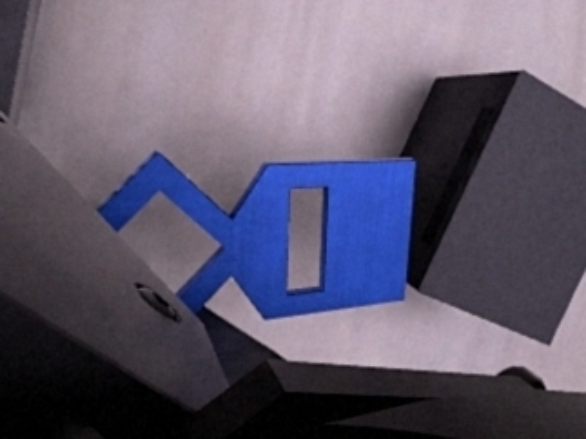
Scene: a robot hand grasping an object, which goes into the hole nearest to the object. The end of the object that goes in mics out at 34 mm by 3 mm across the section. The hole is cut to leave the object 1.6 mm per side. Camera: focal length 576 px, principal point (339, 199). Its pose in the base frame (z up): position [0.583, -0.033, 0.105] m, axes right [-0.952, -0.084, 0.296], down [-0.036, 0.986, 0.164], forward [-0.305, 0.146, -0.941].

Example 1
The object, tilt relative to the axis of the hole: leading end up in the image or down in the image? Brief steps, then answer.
Leading end at (407, 230)
50 mm back along its center line: (189, 249)
If it were straight, that would be at (207, 140)
The difference has a component of 101.5 px down in the image
At about 4.93 px/mm, that's 101.5 / 4.93 = 20.6 mm
Its tail end leans asin(20.6 / 50) = 24° that way, so its leading end points up in the image
=> Up
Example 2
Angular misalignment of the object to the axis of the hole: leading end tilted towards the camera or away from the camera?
Away
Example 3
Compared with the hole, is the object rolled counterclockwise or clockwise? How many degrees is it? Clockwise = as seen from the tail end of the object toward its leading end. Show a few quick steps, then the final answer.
Across its leading end, its midline runs from (402, 298) to (412, 159)
Matched to the hole, that would run from (403, 299) to (411, 159)
So it's rolled about 2° clockwise
=> 2° clockwise
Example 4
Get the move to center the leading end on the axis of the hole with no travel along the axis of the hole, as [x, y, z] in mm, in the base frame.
[-6.3, -16.4, -7.3]
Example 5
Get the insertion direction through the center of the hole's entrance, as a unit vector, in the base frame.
[-0.93, 0.36, 0.00]
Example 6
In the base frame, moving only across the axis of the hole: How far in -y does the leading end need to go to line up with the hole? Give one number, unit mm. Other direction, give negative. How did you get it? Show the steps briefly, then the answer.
Move down in the image ≈ -17.2 mm, along [0.36, 0.93, -0.04]
Move away from the camera ≈ 8.1 mm, along [-0.02, -0.04, -1.00]
y: -17.2 × 0.93 + 8.1 × -0.04 = -16.3 mm
=> 16.3
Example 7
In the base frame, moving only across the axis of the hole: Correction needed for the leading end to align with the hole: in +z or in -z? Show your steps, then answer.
Move down in the image ≈ -17.2 mm, along [0.36, 0.93, -0.04]
Move away from the camera ≈ 8.1 mm, along [-0.02, -0.04, -1.00]
z: -17.2 × -0.04 + 8.1 × -1.0 = -7.4 mm
=> -z
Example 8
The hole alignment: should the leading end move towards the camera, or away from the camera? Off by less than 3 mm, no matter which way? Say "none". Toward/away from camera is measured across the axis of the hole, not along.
Away
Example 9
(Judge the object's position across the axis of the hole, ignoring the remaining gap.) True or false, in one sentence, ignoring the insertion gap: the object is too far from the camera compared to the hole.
False, it is not too far from the camera.
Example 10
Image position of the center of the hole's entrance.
(456, 175)
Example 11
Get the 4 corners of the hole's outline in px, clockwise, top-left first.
(481, 107), (495, 107), (431, 245), (420, 239)
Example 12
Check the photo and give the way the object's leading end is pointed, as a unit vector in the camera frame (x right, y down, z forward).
[0.91, -0.05, 0.41]
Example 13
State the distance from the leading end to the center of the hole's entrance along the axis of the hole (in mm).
9.8
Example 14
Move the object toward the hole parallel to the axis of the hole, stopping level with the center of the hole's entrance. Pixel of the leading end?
(440, 245)
